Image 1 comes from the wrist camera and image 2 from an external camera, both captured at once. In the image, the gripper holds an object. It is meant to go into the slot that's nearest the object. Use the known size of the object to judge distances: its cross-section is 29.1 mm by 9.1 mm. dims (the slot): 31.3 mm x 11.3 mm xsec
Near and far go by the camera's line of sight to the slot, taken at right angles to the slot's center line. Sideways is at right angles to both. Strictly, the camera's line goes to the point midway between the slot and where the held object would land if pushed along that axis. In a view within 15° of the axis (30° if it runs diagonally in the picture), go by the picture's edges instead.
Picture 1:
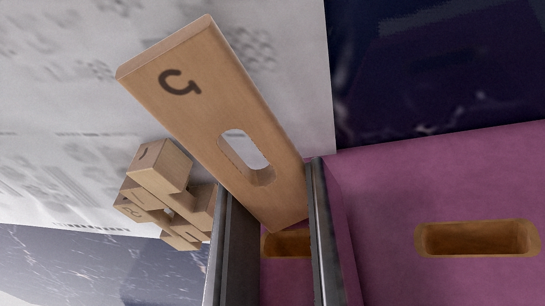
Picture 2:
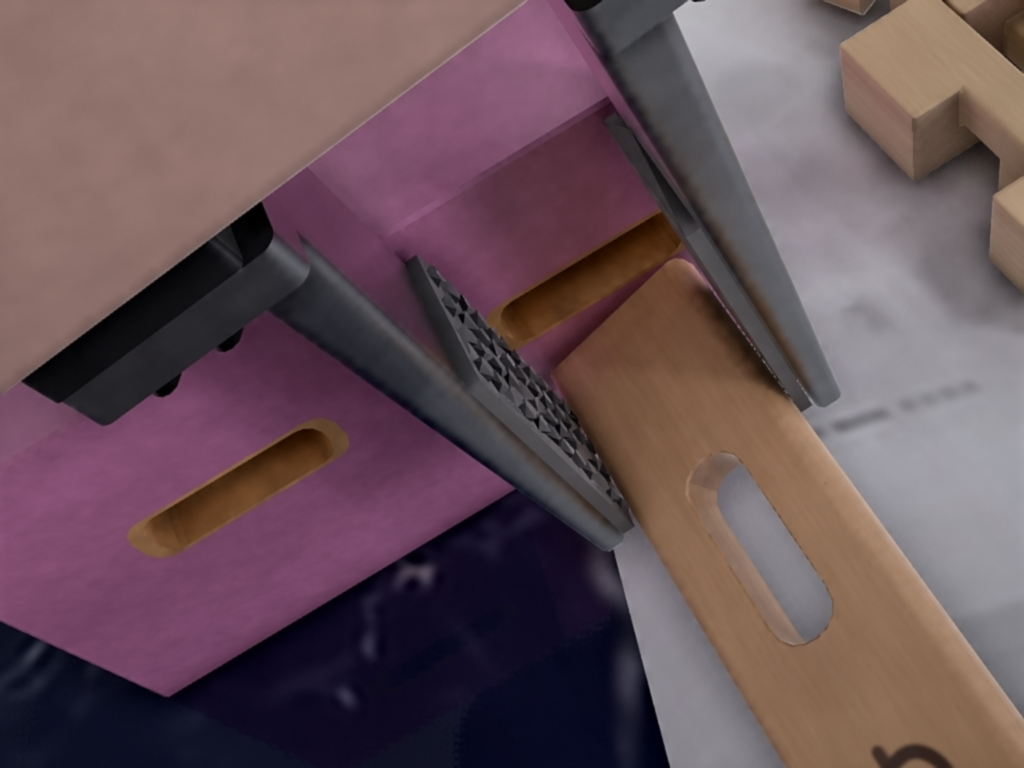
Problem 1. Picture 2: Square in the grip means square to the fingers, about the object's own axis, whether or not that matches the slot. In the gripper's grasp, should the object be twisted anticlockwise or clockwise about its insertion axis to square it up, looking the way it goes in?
Clockwise
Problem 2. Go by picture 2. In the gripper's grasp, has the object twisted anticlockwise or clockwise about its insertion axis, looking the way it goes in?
Anticlockwise
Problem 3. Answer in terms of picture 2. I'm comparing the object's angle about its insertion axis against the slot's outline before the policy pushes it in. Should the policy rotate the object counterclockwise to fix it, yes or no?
No.
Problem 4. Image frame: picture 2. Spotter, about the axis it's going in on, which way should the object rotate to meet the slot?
Clockwise
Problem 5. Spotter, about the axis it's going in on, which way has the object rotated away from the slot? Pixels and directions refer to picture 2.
Counterclockwise
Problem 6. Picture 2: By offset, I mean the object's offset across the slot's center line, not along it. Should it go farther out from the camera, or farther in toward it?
Farther in toward the camera, 12.7 mm.
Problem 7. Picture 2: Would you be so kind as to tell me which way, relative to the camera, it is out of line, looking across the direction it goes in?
Away from the camera
